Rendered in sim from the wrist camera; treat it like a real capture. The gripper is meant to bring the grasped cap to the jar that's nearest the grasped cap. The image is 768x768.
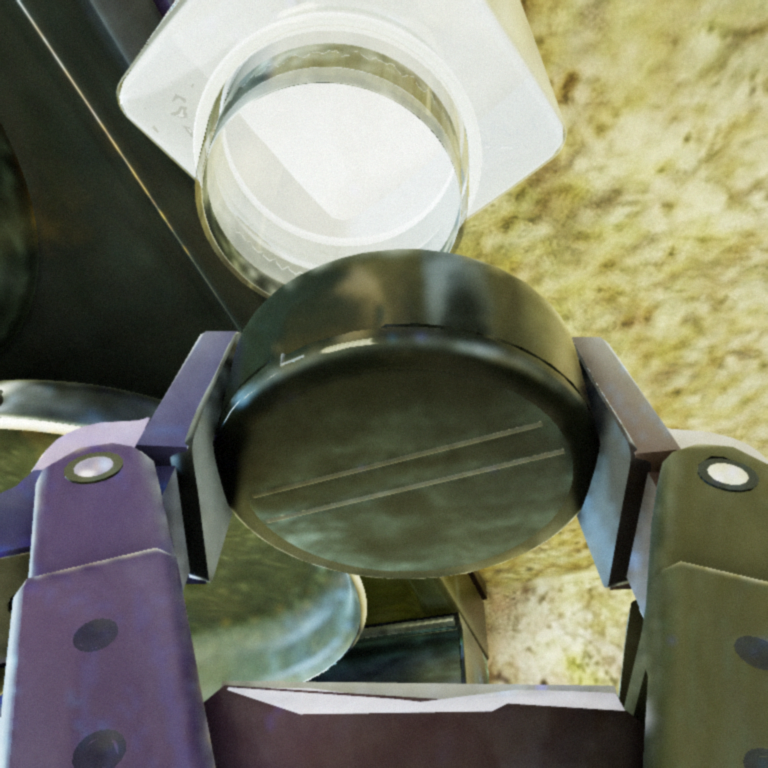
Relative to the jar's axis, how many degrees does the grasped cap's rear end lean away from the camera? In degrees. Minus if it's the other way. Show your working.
If it were straight, the grasped cap would be seen about 46° from end-on
It's seen about 46° from end-on
Its rear end leans 46 - 46 = 0°
So: 0

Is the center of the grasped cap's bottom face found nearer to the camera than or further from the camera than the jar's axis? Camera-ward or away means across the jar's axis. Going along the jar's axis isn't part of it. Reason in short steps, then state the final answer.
Leading end at (404, 388), jar at (332, 212)
Gap along the axis ≈ 30.4 mm
Pushed straight on, it lands at (404, 275)
Its miss has a component of 58.2 px further from the camera
Scale that way ≈ 4.55 px/mm
Offset = 58.2 / 4.55 = 12.8 mm
So: Further

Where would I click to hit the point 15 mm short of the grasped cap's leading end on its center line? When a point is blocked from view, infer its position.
(405, 461)

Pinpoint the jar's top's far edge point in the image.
(330, 317)

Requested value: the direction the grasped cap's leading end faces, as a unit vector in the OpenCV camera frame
[0.01, -0.71, 0.70]

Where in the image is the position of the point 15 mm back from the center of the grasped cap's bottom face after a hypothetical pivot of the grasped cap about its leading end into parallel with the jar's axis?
(404, 461)

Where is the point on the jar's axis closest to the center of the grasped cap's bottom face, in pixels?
(317, 322)
